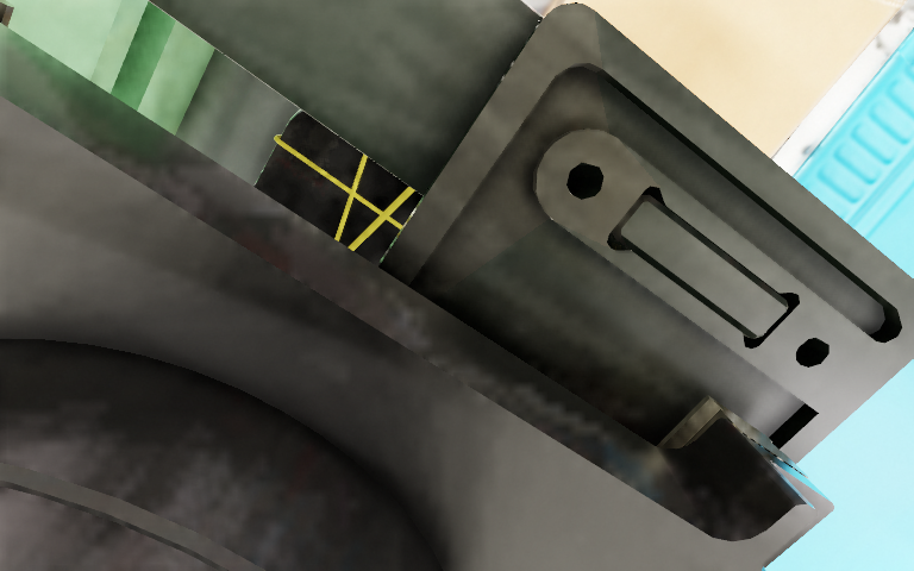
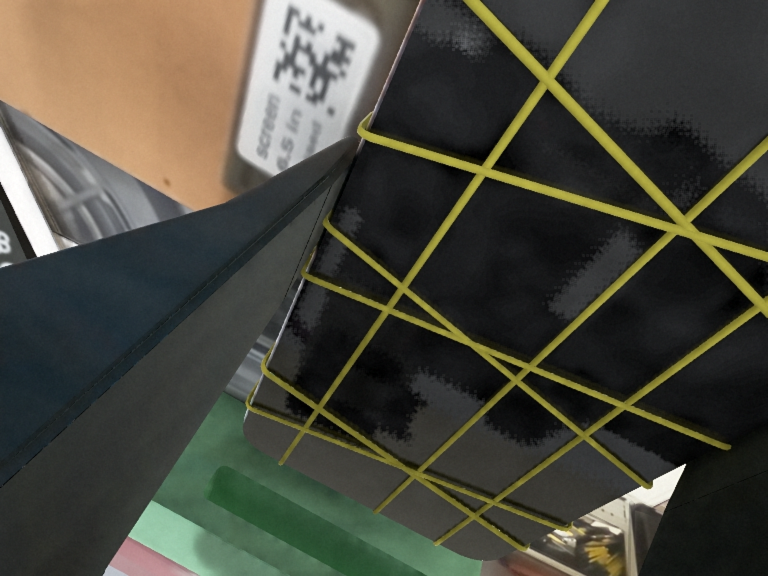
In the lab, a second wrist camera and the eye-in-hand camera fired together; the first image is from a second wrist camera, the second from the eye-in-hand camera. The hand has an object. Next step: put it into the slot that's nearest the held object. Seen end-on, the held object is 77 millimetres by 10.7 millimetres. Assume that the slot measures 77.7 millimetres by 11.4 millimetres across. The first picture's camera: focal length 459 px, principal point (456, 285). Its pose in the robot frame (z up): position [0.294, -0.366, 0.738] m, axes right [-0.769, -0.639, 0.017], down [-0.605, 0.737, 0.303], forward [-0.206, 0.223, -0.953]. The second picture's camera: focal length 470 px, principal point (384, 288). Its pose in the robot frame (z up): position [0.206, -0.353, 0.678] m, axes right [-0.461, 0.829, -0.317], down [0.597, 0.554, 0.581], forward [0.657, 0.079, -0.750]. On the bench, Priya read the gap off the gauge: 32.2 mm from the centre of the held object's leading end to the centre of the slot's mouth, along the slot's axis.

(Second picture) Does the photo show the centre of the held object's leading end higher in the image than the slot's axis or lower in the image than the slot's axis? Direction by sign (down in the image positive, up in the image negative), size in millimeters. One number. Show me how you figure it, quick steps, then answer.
Leading end at (364, 492), slot at (320, 538)
Gap along the axis ≈ 32.2 mm
Pushed straight in, it lands at (329, 529)
Its miss has a component of 10.5 px up in the image
Scale that way ≈ 3.46 px/mm
Offset = 10.5 / 3.46 = 3.0 mm
=> -3.0
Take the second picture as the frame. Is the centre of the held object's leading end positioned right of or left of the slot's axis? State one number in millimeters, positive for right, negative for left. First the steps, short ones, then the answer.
Leading end at (364, 492), slot at (320, 538)
Gap along the axis ≈ 32.2 mm
Pushed straight in, it lands at (329, 529)
Its miss has a component of 7.8 px right
Scale that way ≈ 3.1 px/mm
Offset = 7.8 / 3.1 = 2.5 mm
=> 2.5
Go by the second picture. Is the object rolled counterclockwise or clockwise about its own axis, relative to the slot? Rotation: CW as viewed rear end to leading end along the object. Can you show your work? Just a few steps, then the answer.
Across its leading end, its midline runs from (261, 438) to (464, 544)
Matched to the slot, that would run from (263, 435) to (464, 548)
So it's rolled about 2° counterclockwise
=> counterclockwise
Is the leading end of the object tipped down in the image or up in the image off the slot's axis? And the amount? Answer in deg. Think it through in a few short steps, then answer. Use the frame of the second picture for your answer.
Leading end at (364, 492)
50 mm back along its center line: (455, 399)
If it were straight, that would be at (450, 401)
The difference has a component of 2.8 px up in the image
At about 4.4 px/mm, that's 2.8 / 4.4 = 0.6 mm
Its rear end leans asin(0.6 / 50) = 1° that way, so its leading end points down in the image
=> down, 1°
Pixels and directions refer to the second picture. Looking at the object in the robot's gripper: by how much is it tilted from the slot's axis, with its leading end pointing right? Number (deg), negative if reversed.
-1
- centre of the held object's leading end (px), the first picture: (236, 214)
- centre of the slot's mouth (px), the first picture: (109, 138)
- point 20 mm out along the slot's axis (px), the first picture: (187, 185)
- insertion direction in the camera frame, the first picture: [-0.83, -0.52, -0.18]
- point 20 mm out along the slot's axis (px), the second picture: (340, 517)
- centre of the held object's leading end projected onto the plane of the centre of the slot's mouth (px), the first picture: (117, 143)
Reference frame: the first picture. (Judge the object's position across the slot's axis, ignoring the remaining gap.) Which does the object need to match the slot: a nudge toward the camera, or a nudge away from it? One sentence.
It needs a nudge toward the camera.
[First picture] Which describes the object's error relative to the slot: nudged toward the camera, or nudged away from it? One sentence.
It's nudged away from the camera.
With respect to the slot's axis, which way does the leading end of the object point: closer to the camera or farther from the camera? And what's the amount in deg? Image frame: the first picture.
closer, 1°
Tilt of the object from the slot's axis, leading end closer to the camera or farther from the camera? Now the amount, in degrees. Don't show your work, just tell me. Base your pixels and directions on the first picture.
closer, 1°
